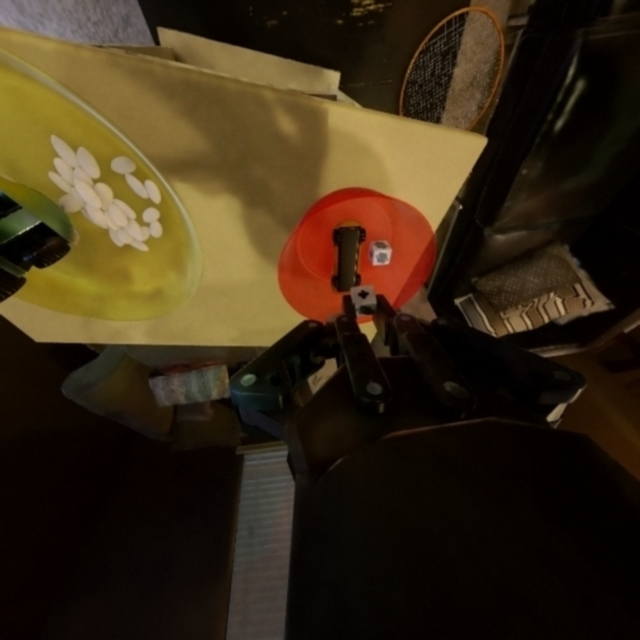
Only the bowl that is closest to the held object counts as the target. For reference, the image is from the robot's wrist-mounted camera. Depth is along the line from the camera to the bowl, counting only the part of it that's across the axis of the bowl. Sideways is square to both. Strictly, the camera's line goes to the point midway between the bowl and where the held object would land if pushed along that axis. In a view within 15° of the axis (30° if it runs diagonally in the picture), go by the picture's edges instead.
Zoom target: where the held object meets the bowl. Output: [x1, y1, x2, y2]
[210, 80, 550, 420]
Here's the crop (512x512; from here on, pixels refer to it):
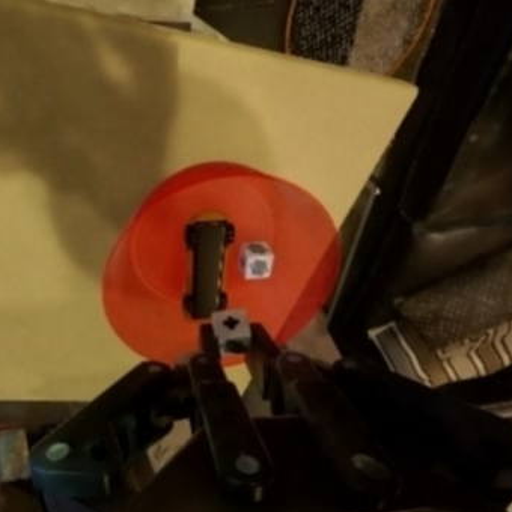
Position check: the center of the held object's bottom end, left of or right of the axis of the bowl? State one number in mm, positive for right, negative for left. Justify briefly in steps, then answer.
Leading end at (228, 319), bowl at (219, 296)
Gap along the axis ≈ 17.3 mm
Pushed straight in, it lands at (221, 296)
Its miss has a component of 1.3 px right
Scale that way ≈ 1.98 px/mm
Offset = 1.3 / 1.98 = 0.7 mm
So: 0.7
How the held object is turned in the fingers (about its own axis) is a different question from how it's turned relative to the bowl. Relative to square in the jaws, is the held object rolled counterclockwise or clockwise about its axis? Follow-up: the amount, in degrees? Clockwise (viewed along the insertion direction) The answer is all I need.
Counterclockwise, 9°
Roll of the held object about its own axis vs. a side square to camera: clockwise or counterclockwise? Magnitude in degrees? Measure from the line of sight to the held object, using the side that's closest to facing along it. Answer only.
Clockwise, 4°
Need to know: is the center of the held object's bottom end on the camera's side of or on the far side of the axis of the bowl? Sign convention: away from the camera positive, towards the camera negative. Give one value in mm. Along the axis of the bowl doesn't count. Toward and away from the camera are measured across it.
0.3
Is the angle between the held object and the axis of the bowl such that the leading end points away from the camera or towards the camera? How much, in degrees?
Towards, 8°
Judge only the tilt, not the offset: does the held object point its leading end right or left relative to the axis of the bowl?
Right
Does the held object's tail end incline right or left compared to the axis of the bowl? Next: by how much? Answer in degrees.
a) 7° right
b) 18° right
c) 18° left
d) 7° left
d
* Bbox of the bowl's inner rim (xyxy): [105, 176, 336, 368]
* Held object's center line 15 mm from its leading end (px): (232, 345)
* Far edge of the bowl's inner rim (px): (241, 362)
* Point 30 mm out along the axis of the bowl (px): (233, 338)
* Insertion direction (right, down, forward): [-0.10, -0.76, 0.64]
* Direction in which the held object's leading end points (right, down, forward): [-0.03, -0.87, 0.50]
